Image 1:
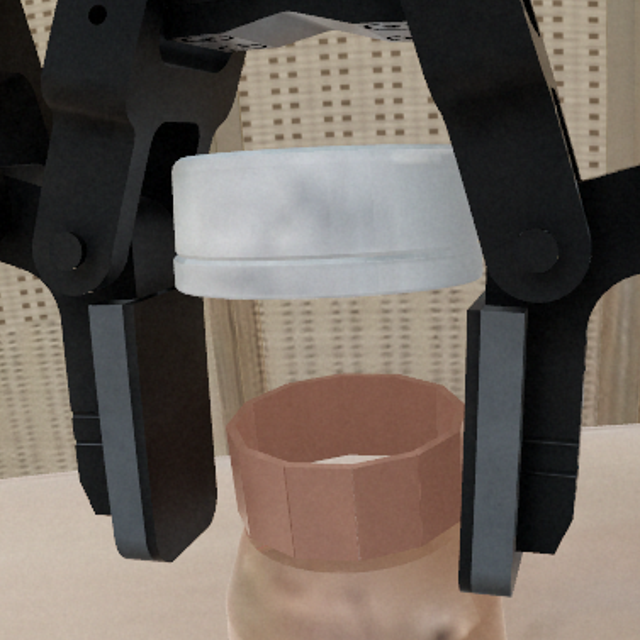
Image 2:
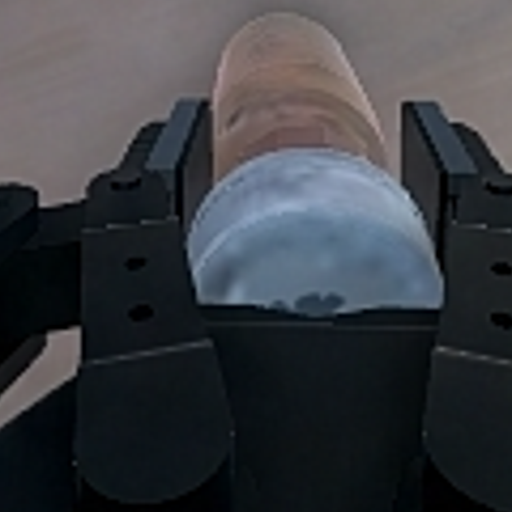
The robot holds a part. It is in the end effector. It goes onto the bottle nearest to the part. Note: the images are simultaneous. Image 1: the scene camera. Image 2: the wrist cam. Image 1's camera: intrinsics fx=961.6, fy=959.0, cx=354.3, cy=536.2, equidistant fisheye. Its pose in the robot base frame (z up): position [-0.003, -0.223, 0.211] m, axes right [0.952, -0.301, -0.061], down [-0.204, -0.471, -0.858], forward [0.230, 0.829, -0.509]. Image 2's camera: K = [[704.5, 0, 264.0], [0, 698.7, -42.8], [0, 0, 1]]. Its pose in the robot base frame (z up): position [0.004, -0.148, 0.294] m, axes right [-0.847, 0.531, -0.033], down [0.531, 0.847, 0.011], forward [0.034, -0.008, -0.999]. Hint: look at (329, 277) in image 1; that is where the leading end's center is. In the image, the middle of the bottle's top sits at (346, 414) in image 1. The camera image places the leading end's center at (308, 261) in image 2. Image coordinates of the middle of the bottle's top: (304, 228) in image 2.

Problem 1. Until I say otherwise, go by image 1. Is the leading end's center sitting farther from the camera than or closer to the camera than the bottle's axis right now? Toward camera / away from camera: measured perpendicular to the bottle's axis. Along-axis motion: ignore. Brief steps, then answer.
Image 1: leading end at (329, 277), bottle at (346, 414)
Image 2: leading end at (308, 261), bottle at (304, 228)
Let g be the gap along the axis, d the offset away from image 1's camera, and s the offset to the right in image 1
s ≈ -1.0 mm
In image 1 it looks 18.5 mm out along the axis: 0.92 g + 0.4 d = 18.5
In image 2 it looks 5.1 mm out along the axis: 0.37 g + 0.9 d + 0.22 s = 5.1
Solving: g = 21.4 mm, d = -2.9 mm
Final answer: Closer

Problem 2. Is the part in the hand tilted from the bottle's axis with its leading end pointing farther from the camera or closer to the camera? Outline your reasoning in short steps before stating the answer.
Leading end at (329, 277)
10 mm back along its center line: (326, 203)
If it were straight, that would be at (323, 205)
The difference has a component of 2.0 px farther from the camera
At about 1.39 px/mm, that's 2.0 / 1.39 = 1.4 mm
Its tail end leans asin(1.4 / 10) = 8° that way, so its leading end points closer to the camera
Final answer: Closer

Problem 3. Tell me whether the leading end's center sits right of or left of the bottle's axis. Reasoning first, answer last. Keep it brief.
Leading end at (329, 277), bottle at (346, 414)
Gap along the axis ≈ 21.5 mm
Pushed straight on, it lands at (340, 423)
Its miss has a component of 6.7 px left
Scale that way ≈ 6.98 px/mm
Offset = 6.7 / 6.98 = 1.0 mm
Final answer: Left

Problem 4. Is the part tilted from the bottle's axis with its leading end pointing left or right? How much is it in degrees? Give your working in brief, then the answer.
Leading end at (329, 277)
10 mm back along its center line: (326, 203)
If it were straight, that would be at (323, 205)
The difference has a component of 2.3 px right
At about 7.66 px/mm, that's 2.3 / 7.66 = 0.3 mm
Its tail end leans asin(0.3 / 10) = 2° that way, so its leading end points left
Final answer: 2° left
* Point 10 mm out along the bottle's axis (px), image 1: (341, 349)
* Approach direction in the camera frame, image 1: [0.06, 0.86, 0.51]
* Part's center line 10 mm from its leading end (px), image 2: (310, 299)
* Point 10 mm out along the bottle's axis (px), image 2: (306, 250)
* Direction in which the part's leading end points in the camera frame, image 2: [0.02, -0.16, 0.99]
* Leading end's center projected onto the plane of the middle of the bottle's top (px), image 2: (304, 213)
